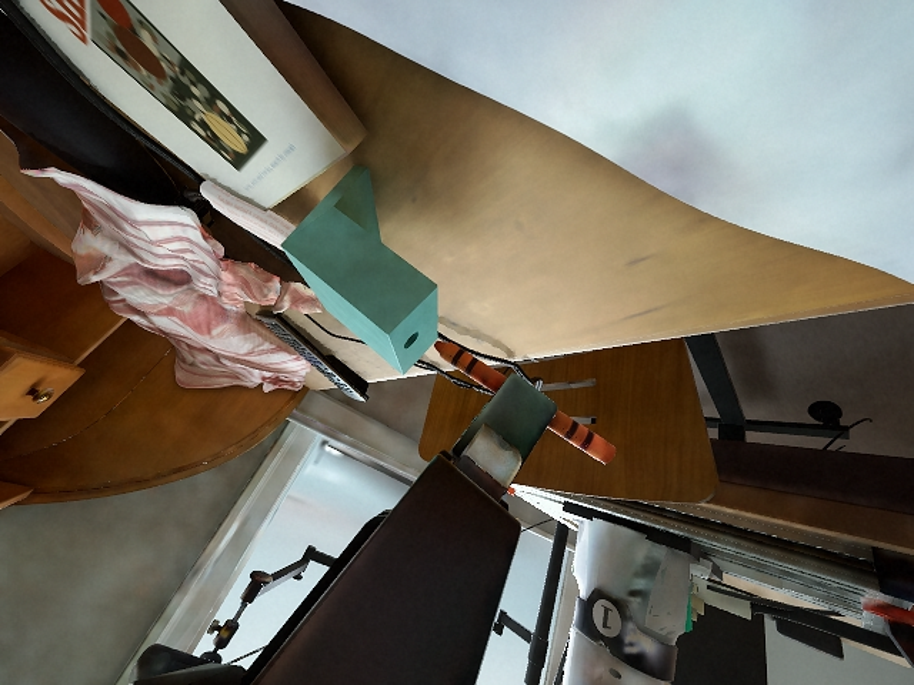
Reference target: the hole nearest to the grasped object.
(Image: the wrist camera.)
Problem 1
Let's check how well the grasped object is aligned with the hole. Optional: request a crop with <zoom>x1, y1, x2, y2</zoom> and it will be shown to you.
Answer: <zoom>370, 260, 520, 410</zoom>
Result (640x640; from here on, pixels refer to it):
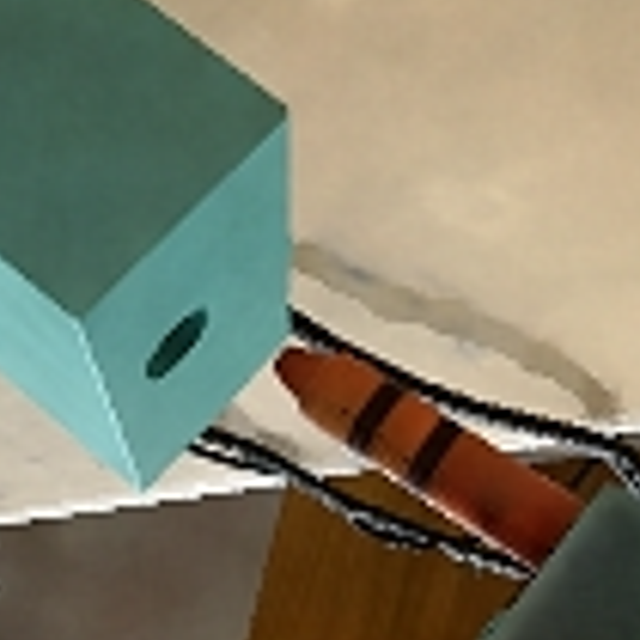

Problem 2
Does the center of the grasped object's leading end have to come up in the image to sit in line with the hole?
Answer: no

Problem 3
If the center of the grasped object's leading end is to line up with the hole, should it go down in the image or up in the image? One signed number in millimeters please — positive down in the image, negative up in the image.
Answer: 5.3

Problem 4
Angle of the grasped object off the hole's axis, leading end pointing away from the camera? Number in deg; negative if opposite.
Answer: -1

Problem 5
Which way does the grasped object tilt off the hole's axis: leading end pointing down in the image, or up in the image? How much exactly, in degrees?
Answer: down, 6°

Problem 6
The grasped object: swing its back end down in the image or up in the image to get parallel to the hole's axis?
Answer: down
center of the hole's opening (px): [178, 344]
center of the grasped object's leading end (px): [279, 356]
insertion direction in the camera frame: [-0.77, -0.61, 0.19]
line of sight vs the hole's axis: 72°
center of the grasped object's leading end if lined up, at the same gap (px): [245, 399]
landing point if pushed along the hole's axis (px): [211, 302]
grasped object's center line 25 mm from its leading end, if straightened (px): [480, 518]
